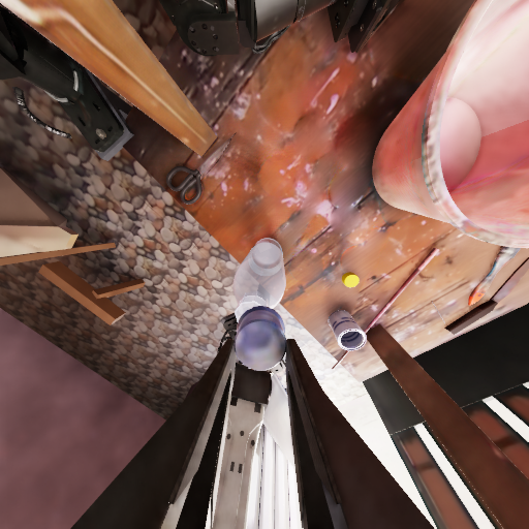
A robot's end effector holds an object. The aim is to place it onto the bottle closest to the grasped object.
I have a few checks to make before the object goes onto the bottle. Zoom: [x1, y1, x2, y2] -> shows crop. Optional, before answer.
[200, 280, 310, 390]
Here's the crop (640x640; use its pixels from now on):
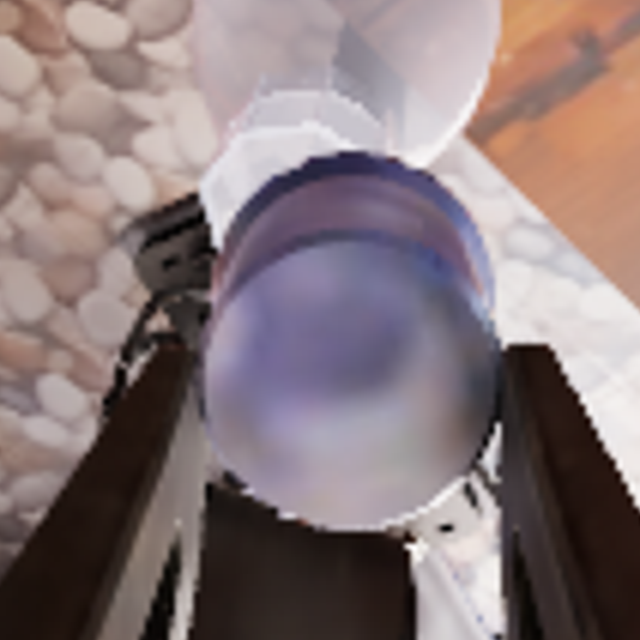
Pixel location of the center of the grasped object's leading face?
(353, 288)
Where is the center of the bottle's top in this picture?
(298, 208)
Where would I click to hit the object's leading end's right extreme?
(490, 314)
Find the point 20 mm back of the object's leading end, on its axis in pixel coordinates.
(350, 385)
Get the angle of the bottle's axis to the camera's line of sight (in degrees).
37 deg
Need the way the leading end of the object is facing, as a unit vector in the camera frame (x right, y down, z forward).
[-0.01, -0.04, 1.00]
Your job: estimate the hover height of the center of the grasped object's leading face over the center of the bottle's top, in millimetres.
16.3 mm
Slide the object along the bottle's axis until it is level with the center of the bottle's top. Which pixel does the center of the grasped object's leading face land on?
(365, 203)
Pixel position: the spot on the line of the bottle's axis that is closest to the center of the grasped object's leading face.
(276, 293)
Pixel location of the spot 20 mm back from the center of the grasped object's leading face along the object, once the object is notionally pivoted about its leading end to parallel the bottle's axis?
(332, 435)
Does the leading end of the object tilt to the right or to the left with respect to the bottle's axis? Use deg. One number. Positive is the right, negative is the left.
-2
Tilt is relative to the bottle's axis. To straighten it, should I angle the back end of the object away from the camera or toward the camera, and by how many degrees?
Away from the camera, 16 degrees
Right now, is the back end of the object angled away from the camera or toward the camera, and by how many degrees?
Toward the camera, 16 degrees
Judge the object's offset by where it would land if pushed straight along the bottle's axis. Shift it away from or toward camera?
Away
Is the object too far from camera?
No
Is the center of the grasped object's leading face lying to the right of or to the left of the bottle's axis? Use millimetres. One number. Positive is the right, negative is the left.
8.8
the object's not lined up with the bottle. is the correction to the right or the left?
to the left
